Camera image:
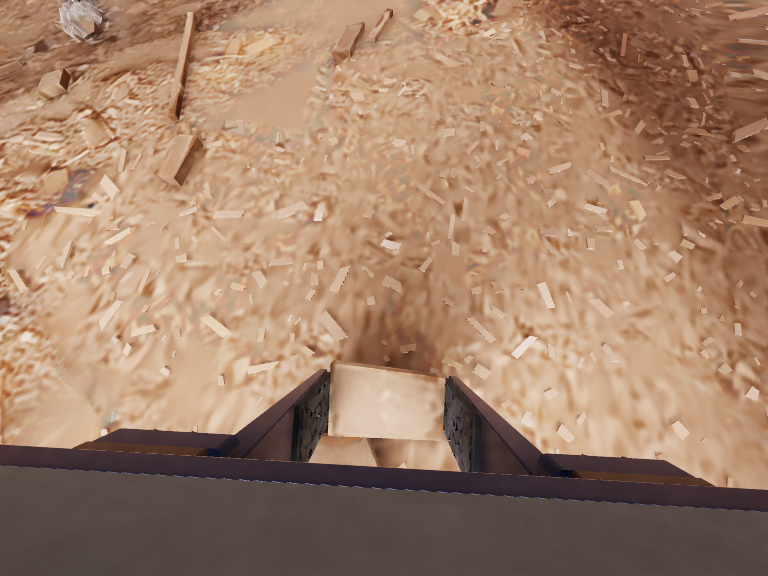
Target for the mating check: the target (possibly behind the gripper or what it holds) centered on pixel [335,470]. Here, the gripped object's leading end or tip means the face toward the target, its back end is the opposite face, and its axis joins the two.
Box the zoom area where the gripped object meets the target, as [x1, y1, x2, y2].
[260, 180, 650, 570]
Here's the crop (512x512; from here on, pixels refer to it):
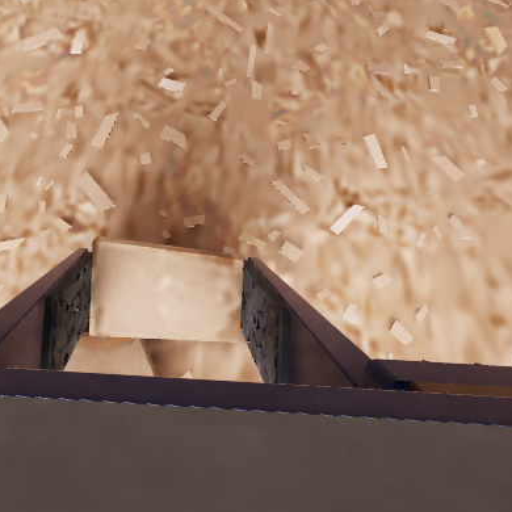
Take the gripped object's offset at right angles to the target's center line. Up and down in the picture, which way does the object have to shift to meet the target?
Down
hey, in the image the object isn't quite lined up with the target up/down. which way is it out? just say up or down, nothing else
up
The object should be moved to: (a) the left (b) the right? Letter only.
a
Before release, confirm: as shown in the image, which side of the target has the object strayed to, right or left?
Right
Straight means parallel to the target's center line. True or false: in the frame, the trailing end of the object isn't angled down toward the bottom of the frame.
False
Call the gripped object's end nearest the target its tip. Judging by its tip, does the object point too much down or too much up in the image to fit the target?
up
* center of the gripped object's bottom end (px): [166, 284]
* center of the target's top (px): [98, 381]
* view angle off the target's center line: 13 degrees
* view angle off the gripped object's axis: 16 degrees
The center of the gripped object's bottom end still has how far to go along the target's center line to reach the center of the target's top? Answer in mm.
Can't tell exactly when looking along the axis: about 0 to 11 mm. A side view would settle it.
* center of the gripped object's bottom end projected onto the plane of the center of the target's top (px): [166, 284]
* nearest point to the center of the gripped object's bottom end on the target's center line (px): [95, 384]
